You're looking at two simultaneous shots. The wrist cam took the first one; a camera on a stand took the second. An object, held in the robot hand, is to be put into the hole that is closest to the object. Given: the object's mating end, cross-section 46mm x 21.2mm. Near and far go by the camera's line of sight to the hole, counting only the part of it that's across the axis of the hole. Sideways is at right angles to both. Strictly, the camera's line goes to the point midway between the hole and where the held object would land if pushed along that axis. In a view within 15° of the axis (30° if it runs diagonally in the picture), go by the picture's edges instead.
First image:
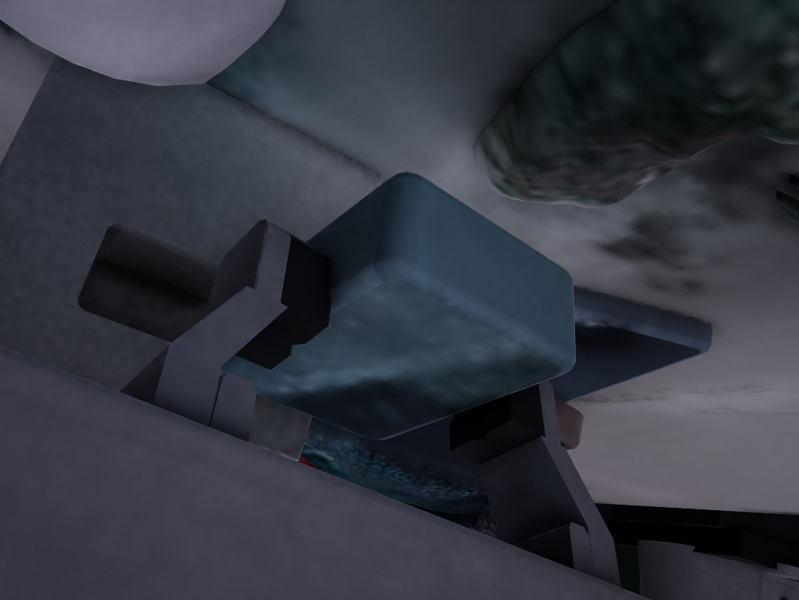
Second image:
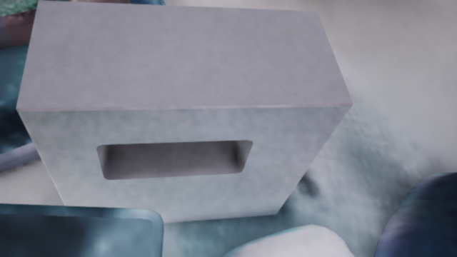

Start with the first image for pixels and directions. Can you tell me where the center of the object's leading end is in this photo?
(306, 373)
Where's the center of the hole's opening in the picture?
(189, 300)
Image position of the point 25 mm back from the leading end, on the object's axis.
(369, 338)
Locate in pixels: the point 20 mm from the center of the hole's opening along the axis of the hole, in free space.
(211, 283)
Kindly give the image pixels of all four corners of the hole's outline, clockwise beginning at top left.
(111, 219), (289, 294), (263, 376), (73, 306)
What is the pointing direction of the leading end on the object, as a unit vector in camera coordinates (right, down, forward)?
[-0.63, 0.36, 0.69]
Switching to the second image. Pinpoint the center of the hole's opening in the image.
(176, 160)
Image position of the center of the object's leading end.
(75, 210)
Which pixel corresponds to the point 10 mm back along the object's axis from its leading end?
(69, 251)
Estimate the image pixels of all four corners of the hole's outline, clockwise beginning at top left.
(95, 145), (254, 139), (241, 173), (104, 180)
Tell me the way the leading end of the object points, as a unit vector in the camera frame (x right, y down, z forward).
[0.01, -0.94, 0.34]
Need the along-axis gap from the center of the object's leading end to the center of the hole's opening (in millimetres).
20
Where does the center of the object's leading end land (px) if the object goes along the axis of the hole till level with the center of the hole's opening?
(81, 145)
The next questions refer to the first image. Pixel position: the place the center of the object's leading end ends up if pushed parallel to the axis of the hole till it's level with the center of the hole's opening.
(276, 381)
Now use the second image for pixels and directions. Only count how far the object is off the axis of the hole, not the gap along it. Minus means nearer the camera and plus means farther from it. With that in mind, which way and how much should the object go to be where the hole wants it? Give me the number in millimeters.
+10 mm
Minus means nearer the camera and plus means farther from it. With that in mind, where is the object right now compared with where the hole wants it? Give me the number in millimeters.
-10 mm
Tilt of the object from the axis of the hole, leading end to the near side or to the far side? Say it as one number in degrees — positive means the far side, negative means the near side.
-14.5
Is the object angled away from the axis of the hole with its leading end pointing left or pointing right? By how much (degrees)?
5.4° right
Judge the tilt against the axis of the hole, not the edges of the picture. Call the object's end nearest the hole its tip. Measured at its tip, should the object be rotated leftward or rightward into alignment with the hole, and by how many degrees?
Leftward, 5.4°
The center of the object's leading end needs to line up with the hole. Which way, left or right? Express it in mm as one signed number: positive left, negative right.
-28
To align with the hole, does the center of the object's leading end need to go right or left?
right
